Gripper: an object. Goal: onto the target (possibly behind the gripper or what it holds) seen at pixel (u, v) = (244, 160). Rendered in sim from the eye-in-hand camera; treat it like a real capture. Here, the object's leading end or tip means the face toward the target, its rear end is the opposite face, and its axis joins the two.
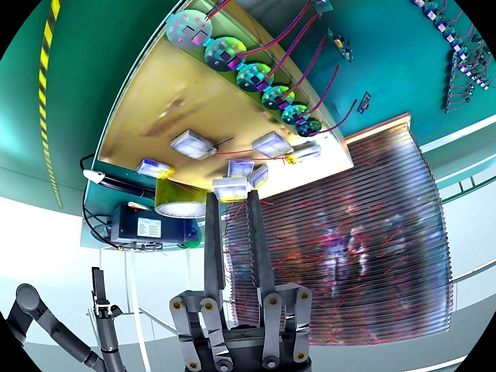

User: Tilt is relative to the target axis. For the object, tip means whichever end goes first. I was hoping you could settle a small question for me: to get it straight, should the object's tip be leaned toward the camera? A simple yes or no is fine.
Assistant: Yes
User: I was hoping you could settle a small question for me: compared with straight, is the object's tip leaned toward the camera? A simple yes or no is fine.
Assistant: No
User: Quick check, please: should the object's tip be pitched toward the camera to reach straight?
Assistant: Yes
